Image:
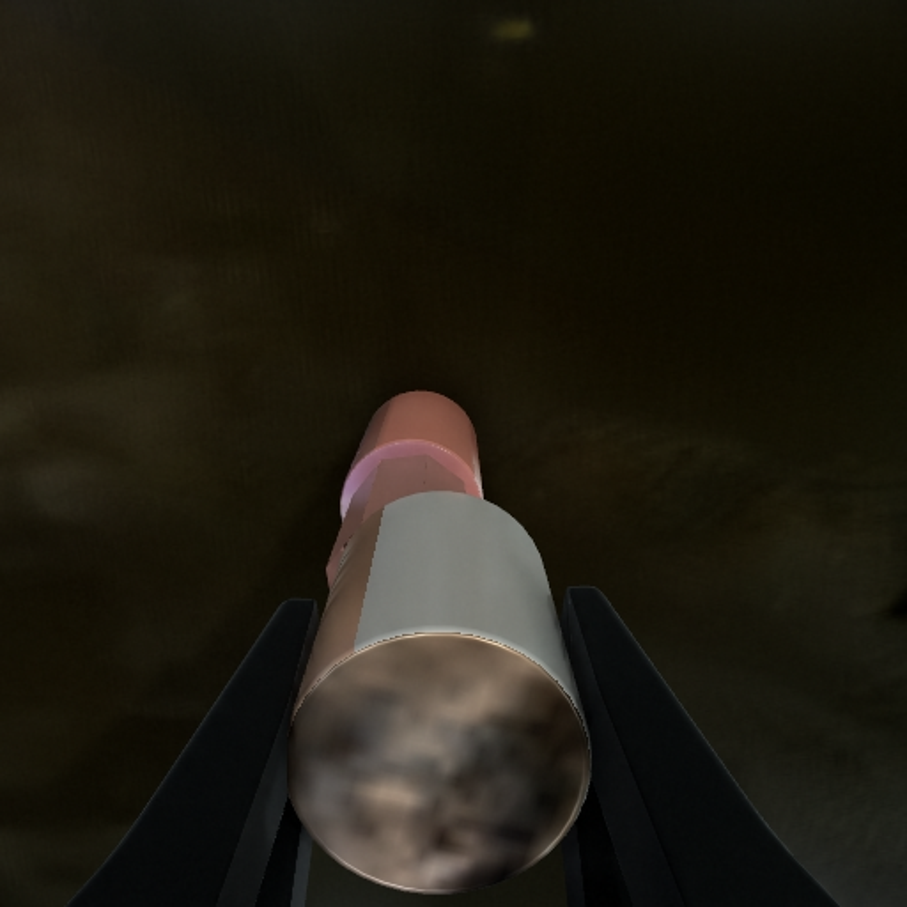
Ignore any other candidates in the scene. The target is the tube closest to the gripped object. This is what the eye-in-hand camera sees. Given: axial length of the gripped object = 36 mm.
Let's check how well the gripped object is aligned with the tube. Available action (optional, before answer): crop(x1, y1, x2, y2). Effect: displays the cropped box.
crop(190, 330, 670, 810)
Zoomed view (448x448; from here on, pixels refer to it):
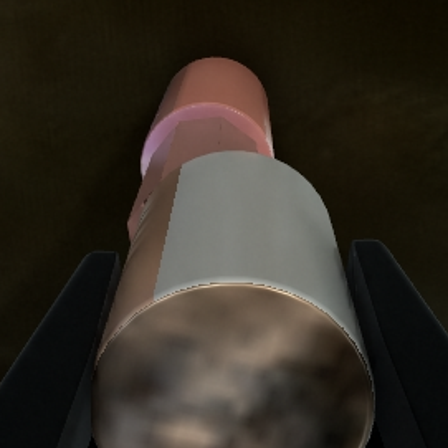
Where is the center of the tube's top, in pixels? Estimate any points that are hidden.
(197,240)
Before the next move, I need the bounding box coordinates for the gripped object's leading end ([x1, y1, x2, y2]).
[137, 148, 332, 328]
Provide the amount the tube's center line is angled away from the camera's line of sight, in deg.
24 degrees
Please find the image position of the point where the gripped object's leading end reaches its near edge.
(242,148)
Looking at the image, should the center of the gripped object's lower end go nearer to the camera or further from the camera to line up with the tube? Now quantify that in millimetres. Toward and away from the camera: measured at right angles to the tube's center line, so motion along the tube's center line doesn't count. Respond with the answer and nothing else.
further, 4.4 mm
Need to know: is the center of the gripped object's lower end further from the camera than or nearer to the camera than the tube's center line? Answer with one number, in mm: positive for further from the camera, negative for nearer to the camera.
-4.4
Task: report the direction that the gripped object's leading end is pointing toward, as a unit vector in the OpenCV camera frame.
[-0.01, -0.27, 0.96]
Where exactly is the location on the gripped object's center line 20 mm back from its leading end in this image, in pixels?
(233,320)
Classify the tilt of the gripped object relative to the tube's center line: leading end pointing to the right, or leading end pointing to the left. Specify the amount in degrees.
0 degrees
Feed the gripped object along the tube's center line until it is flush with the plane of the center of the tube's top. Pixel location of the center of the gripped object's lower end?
(235,215)
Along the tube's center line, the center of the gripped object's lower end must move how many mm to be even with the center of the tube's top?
9.2 mm
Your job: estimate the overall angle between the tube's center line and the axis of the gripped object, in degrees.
1 degree
